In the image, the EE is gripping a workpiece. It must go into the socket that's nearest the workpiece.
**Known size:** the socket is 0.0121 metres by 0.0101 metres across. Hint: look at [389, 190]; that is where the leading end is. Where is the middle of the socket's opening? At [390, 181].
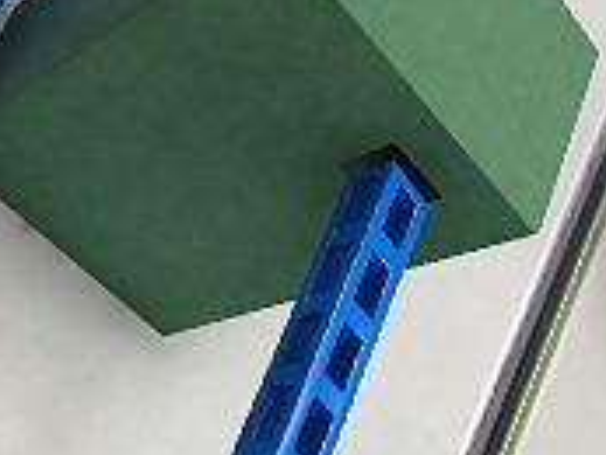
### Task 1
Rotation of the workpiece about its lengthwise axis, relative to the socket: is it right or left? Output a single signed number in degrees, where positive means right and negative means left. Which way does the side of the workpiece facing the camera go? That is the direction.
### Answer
6
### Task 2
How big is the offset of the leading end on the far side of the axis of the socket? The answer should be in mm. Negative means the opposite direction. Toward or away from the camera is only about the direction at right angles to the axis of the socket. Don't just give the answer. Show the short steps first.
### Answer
Leading end at [389, 190], socket at [390, 181]
Gap along the axis ≈ 3.7 mm
Pushed straight in, it lands at [396, 169]
Its miss has a component of 13.2 px closer to the camera
Scale that way ≈ 4.86 px/mm
Offset = 13.2 / 4.86 = 2.7 mm
So: -2.7
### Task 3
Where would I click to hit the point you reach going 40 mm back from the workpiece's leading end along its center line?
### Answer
[291, 428]
